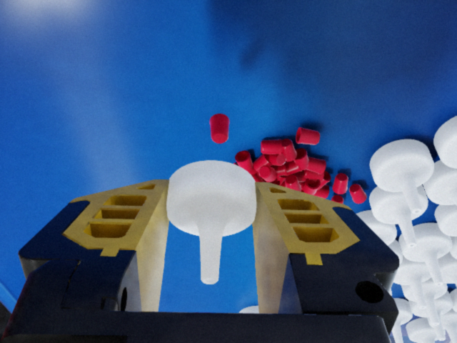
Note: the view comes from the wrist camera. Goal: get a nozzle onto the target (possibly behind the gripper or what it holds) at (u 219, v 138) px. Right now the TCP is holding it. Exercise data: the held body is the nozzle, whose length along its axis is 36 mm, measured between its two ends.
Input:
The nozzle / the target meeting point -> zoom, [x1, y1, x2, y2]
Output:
[130, 120, 310, 300]
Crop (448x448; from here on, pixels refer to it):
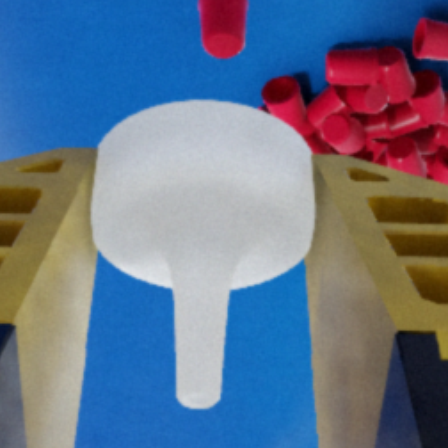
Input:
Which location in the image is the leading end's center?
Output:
(204, 171)
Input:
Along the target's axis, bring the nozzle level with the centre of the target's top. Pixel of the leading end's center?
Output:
(205, 31)
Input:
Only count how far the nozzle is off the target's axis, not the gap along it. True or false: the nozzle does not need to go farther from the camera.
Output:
False
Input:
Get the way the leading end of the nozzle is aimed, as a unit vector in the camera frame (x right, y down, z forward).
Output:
[0.00, -0.78, 0.63]
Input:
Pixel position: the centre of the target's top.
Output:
(223, 46)
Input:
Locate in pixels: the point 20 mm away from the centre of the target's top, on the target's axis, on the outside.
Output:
(224, 138)
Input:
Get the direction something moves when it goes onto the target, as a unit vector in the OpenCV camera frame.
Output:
[-0.02, -0.75, 0.66]
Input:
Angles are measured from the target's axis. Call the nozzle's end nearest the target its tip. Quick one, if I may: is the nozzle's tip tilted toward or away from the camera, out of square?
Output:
Toward
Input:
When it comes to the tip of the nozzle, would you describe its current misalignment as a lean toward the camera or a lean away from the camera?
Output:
Toward
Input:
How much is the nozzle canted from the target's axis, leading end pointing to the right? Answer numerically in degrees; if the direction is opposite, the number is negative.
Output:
1.0
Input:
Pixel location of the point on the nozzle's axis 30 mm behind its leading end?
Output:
(199, 357)
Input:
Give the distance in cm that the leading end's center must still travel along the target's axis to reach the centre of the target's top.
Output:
2.91 cm
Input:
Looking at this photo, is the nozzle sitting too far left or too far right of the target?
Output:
It's sitting too far left.
